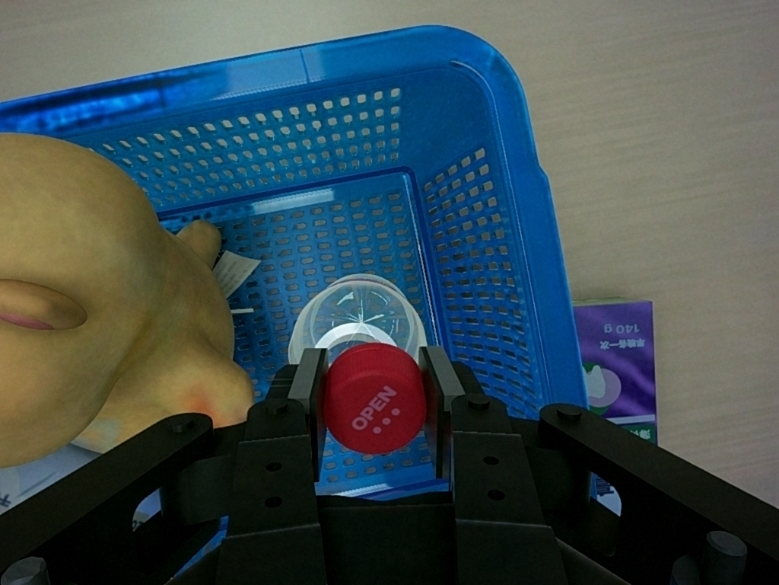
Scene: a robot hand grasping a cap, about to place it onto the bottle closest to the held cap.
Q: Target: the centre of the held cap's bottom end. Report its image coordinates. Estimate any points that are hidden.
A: (374, 385)
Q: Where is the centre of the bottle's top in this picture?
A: (356, 370)
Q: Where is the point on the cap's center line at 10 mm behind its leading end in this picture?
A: (375, 404)
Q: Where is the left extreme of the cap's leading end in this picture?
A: (325, 385)
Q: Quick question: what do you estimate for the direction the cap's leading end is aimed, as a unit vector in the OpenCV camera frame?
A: [-0.05, -0.39, 0.92]
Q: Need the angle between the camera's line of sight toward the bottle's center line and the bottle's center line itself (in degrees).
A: 12
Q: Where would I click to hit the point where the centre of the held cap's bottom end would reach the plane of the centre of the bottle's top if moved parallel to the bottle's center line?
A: (373, 369)
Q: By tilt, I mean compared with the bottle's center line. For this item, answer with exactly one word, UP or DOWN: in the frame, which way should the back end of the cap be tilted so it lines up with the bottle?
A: UP
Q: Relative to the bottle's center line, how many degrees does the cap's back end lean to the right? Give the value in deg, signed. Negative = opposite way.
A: 1
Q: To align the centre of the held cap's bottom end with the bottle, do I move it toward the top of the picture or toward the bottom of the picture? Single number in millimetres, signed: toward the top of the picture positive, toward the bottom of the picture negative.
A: 0
